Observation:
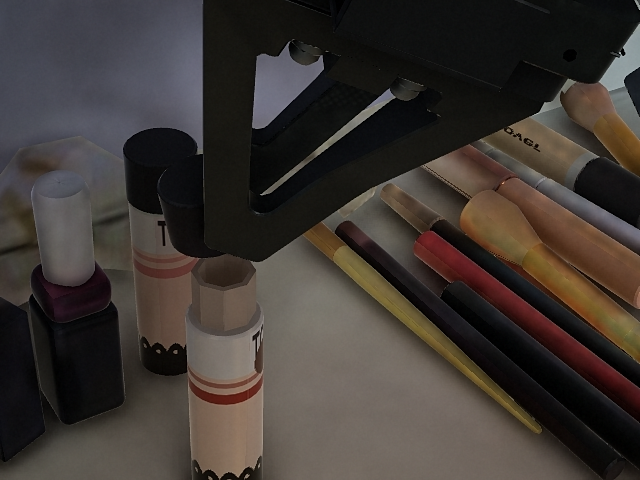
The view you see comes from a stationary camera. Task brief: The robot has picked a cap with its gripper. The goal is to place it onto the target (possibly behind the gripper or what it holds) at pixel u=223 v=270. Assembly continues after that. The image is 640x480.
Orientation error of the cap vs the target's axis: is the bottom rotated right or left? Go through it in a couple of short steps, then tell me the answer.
Bottom at (212, 231)
10 mm back along its center line: (204, 199)
If it were straight, that would be at (211, 196)
The difference has a component of 6.9 px left
At about 4.39 px/mm, that's 6.9 / 4.39 = 1.6 mm
Its top leans asin(1.6 / 10) = 9° that way, so its bottom points right
Answer: right
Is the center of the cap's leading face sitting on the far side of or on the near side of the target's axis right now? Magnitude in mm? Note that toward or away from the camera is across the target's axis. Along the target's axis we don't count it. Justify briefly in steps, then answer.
Bottom at (212, 231), target at (223, 270)
Gap along the axis ≈ 9.0 mm
Pushed straight on, it lands at (212, 262)
Its miss has a component of 8.4 px to the far side
Scale that way ≈ 2.59 px/mm
Offset = 8.4 / 2.59 = 3.2 mm
Answer: 3.2 mm to the far side
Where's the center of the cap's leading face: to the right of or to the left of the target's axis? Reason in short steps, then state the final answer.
Bottom at (212, 231), target at (223, 270)
Gap along the axis ≈ 9.0 mm
Pushed straight on, it lands at (212, 262)
Its miss has a component of 10.9 px left
Scale that way ≈ 4.23 px/mm
Offset = 10.9 / 4.23 = 2.6 mm
Answer: left
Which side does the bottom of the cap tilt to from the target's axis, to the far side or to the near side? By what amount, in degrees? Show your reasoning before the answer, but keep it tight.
If it were straight, the cap would be seen about 54° from end-on
It's seen about 51° from end-on
Its top leans 54 - 51 = 3° to the near side, so its bottom points to the far side
Answer: 3 degrees to the far side
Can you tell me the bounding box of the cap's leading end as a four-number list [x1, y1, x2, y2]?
[170, 204, 253, 260]
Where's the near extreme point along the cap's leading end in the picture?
(212, 259)
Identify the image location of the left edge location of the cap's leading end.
(170, 237)
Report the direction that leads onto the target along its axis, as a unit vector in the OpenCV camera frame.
[-0.03, 0.80, 0.60]
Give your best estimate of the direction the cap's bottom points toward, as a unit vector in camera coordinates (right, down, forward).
[0.12, 0.75, 0.65]
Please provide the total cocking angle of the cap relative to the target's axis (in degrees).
10
